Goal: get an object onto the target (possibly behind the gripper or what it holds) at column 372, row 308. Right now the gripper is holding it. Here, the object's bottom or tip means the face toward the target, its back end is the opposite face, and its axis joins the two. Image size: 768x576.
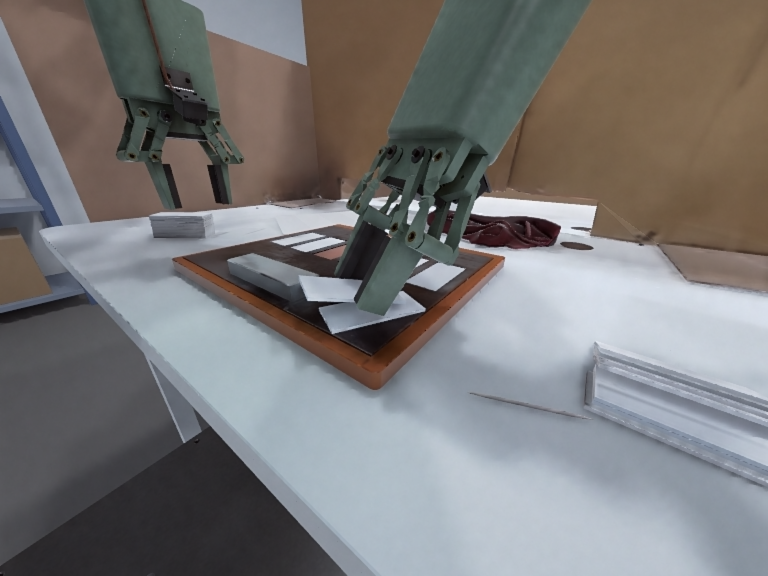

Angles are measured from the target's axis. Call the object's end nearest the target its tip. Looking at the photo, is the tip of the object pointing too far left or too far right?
It's pointing too far left.
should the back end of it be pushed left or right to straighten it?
left
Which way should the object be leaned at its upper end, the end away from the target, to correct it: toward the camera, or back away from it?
Toward the camera
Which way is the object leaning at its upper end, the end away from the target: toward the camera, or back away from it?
Back away from it
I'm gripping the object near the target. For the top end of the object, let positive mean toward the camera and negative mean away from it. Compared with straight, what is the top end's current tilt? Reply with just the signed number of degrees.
-2.1
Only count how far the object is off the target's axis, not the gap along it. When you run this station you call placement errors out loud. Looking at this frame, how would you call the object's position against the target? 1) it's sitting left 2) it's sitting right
1
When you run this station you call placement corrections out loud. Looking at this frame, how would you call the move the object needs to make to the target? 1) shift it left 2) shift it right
2
